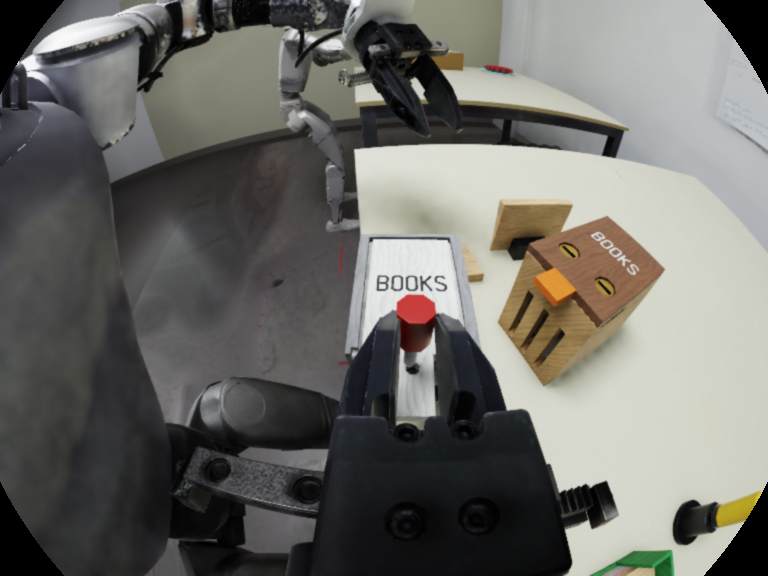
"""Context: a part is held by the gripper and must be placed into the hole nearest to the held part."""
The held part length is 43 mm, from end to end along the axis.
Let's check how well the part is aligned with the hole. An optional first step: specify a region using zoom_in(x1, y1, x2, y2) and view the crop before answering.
zoom_in(380, 320, 480, 420)
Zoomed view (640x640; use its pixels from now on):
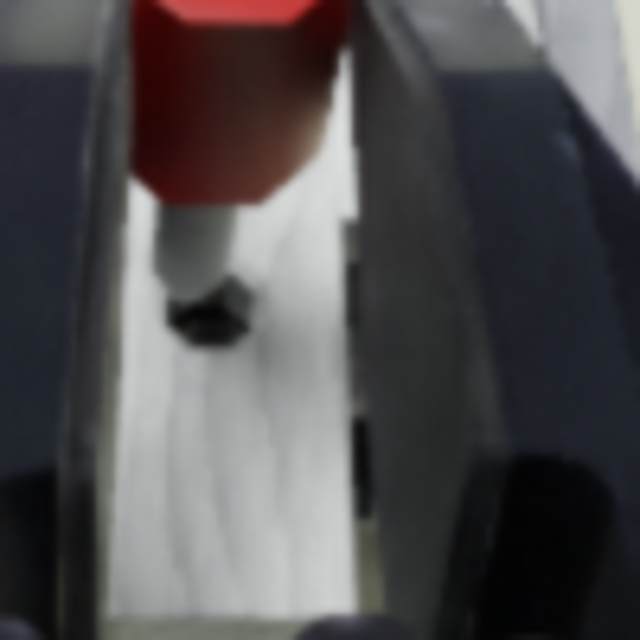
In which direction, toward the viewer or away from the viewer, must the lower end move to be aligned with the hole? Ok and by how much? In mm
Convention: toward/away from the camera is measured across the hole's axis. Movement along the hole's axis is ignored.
away, 2 mm
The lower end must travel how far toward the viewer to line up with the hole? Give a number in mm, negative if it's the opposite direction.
-2
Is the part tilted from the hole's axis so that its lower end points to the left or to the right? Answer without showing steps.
left
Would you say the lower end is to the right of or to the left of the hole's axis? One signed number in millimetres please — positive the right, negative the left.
-2
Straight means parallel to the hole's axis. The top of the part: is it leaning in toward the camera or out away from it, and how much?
Out away from the camera, 4 degrees
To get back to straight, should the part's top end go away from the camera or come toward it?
Toward
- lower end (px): (187, 286)
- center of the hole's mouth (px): (211, 302)
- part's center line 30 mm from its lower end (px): (216, 54)
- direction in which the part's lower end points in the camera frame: [0.00, 0.71, 0.71]
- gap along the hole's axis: 7 mm
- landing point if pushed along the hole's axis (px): (184, 327)
